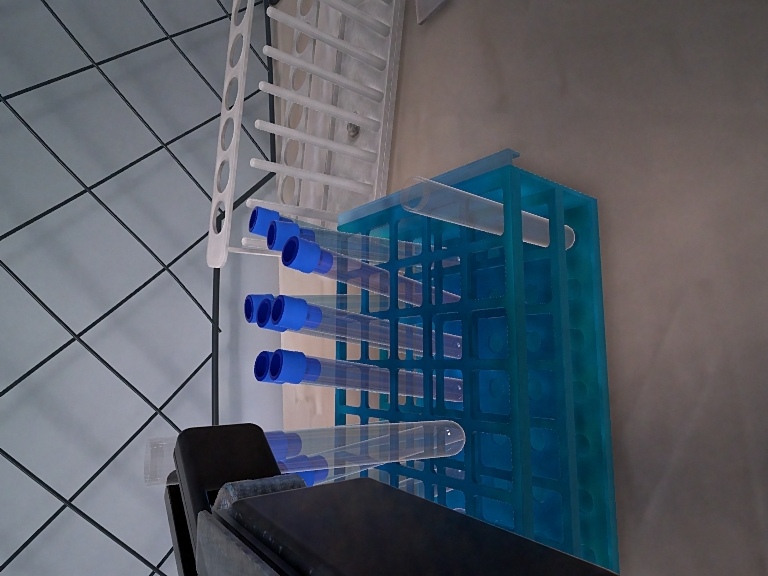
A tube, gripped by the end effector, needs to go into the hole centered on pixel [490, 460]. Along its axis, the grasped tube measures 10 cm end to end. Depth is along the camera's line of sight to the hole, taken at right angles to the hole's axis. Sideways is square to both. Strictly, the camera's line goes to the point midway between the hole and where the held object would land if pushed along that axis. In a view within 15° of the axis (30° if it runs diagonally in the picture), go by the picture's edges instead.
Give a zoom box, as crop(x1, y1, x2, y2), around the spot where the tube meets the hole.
crop(350, 330, 540, 520)
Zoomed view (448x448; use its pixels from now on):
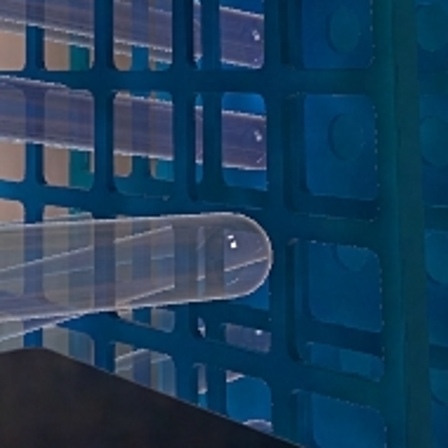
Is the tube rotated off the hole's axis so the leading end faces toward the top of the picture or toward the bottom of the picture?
down
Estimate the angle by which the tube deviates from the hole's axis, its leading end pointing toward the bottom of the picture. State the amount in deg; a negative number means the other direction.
+3
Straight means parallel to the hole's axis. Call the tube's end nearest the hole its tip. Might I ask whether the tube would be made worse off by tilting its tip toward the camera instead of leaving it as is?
Yes
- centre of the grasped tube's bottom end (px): (262, 252)
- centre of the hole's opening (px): (331, 307)
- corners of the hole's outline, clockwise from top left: (283, 237), (379, 250), (383, 384), (286, 361)
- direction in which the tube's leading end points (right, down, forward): [0.85, 0.09, 0.51]
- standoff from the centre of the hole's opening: 12.9 mm
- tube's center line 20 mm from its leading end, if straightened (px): (163, 266)
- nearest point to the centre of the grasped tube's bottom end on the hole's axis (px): (274, 318)
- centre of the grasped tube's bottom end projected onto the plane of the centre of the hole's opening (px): (318, 244)
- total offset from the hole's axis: 9.4 mm
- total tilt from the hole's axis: 8 degrees
